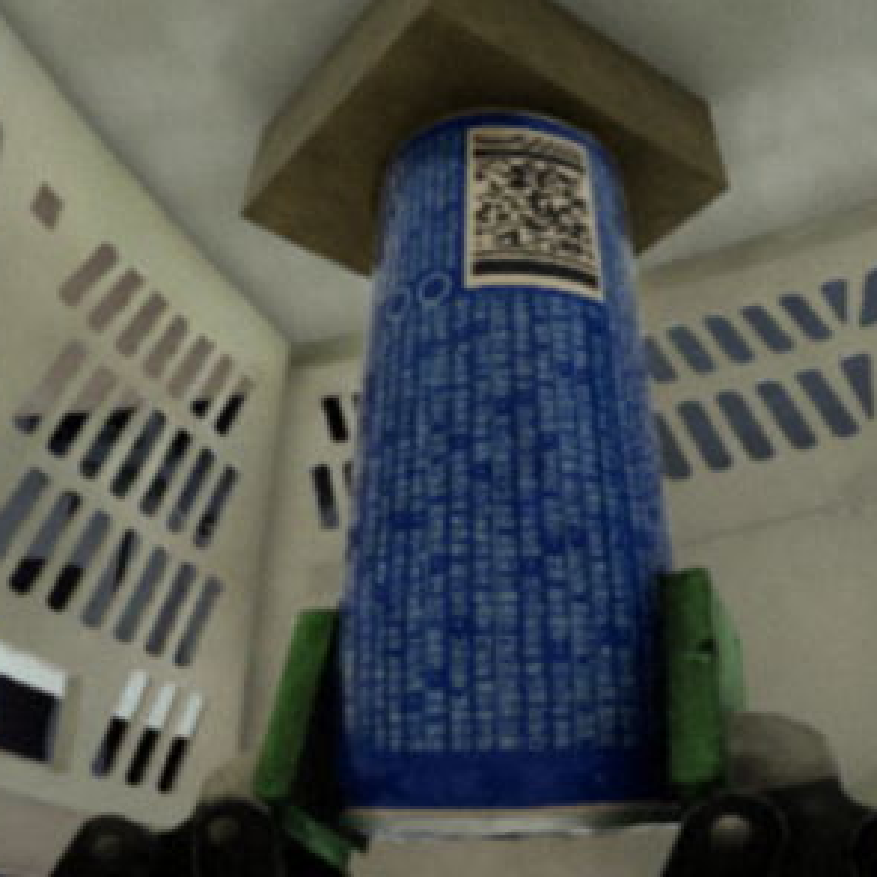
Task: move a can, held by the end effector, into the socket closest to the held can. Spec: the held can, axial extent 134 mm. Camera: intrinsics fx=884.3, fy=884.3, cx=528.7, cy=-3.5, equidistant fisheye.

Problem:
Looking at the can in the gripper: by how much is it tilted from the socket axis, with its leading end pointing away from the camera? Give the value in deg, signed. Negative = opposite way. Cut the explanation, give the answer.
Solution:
1
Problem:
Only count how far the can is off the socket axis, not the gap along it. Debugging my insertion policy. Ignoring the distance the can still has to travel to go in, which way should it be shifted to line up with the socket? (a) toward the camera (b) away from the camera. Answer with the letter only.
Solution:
b
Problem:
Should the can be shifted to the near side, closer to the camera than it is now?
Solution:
No
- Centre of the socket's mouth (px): (485,206)
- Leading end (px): (502,184)
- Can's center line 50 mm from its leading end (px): (505,378)
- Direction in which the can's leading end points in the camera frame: [-0.03, -0.57, 0.82]
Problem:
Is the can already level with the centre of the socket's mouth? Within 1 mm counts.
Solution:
Yes
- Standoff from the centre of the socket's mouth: 0.6 mm
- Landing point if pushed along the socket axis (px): (502,182)
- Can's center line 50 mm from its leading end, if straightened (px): (504,379)
